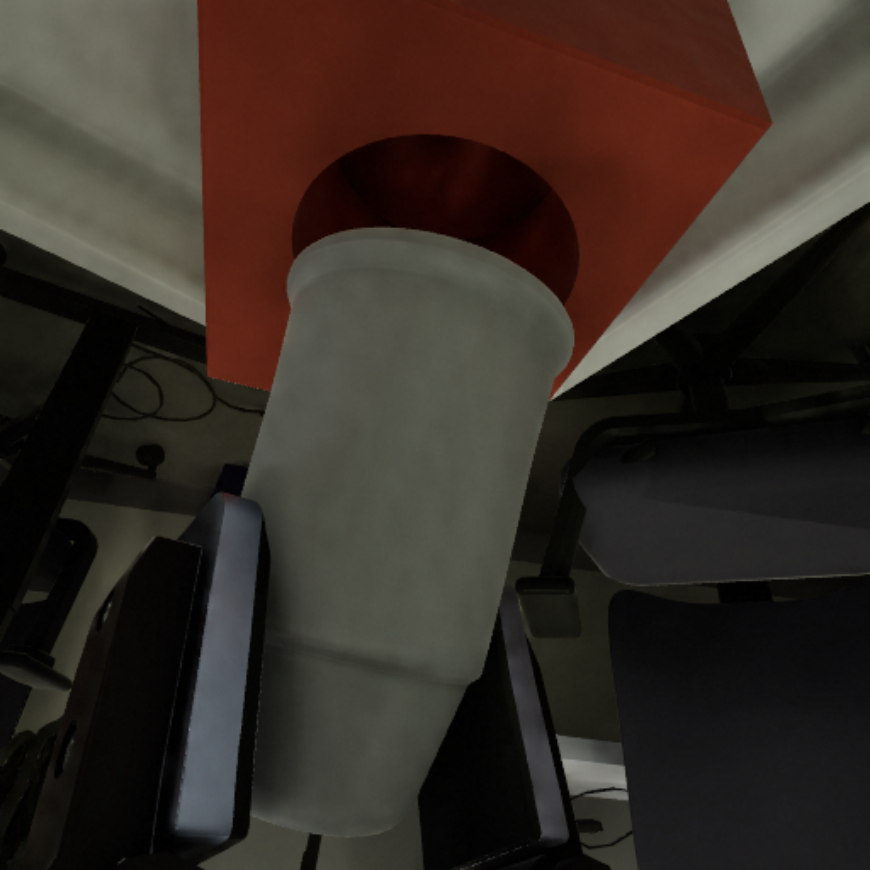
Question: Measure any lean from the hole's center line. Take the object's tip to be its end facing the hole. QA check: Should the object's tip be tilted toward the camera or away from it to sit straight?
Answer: The tip should be tilted 14.9° away from the camera.

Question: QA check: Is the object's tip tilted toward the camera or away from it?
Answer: The tip is tilted 14.9° toward the camera.

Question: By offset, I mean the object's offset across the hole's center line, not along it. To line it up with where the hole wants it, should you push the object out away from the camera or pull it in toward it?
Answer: Pull in

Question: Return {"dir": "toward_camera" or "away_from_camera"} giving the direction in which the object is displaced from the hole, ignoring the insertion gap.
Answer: {"dir": "away_from_camera"}

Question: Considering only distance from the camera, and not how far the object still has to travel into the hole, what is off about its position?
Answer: It is too far from the camera

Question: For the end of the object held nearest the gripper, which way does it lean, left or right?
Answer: left

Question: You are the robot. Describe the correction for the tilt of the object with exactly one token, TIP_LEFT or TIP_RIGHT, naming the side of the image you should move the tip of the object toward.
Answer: TIP_LEFT

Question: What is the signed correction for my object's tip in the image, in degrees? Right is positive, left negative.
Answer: -7.0°
